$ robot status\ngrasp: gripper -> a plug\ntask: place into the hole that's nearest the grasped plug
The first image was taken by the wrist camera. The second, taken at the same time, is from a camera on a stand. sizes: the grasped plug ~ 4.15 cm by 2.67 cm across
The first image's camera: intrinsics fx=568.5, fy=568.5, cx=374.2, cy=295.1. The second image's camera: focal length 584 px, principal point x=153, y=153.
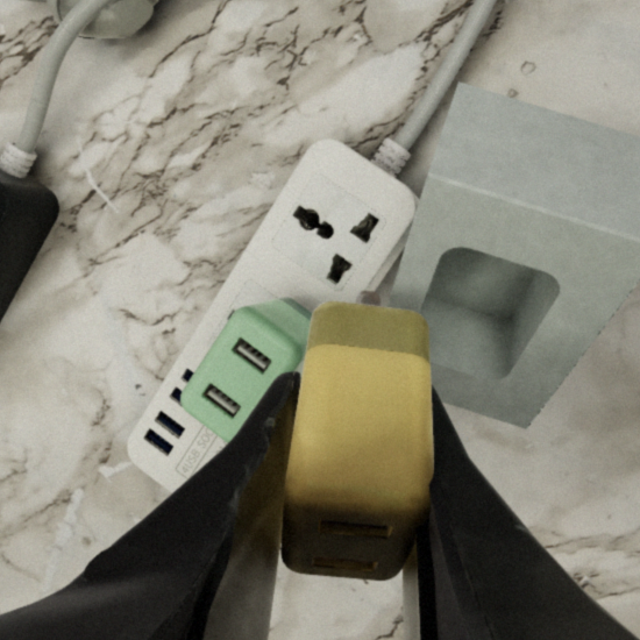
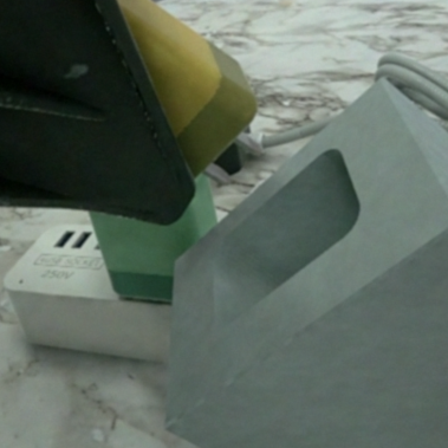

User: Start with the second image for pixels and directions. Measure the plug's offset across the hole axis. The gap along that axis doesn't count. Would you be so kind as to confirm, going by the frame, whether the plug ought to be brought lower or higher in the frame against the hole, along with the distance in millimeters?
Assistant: Lower, 9.8 mm
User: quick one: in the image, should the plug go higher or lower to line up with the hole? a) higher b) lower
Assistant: b
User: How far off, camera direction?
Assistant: 27.7 mm too far from the camera.
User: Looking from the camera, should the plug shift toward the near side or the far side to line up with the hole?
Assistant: Near side
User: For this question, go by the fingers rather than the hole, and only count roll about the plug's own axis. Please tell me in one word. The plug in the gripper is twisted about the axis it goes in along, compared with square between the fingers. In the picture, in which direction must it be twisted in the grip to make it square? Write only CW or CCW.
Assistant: CCW
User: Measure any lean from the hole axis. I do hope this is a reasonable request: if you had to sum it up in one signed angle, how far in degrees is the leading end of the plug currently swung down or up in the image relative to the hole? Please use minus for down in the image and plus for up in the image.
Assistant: +5°
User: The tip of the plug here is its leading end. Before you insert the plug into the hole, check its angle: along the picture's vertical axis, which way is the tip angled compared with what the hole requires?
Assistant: Up
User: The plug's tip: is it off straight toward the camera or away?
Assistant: Away, by 11°.
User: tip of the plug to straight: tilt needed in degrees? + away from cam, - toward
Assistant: -11°
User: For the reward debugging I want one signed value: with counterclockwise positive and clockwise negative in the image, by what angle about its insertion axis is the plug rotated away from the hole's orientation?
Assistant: 3°
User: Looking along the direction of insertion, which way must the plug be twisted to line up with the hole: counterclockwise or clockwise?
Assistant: clockwise
